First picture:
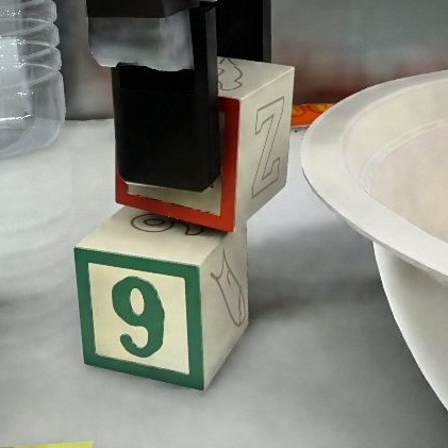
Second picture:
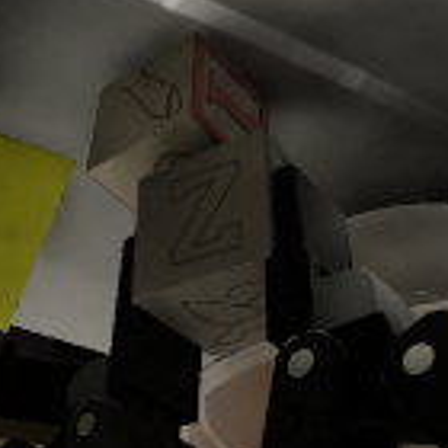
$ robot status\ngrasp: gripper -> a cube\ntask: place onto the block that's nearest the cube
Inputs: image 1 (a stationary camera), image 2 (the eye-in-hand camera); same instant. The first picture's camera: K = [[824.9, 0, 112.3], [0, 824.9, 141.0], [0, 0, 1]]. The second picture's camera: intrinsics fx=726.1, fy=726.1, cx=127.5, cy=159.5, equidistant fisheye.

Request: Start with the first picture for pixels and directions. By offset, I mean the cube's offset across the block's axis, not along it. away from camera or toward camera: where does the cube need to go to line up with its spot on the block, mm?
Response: toward camera, 8.7 mm

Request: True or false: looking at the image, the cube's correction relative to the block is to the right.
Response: False

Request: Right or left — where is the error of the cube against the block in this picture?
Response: Right

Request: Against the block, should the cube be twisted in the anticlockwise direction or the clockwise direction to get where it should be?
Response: anticlockwise

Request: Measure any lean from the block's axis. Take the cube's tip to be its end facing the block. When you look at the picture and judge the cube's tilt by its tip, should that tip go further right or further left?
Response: The tip should go further right.

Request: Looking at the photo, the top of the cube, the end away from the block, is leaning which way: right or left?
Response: right

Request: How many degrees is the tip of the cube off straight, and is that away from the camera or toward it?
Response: 2°, away from the camera

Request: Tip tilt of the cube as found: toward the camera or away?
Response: As found, the tip is tilted 2° away from the camera.
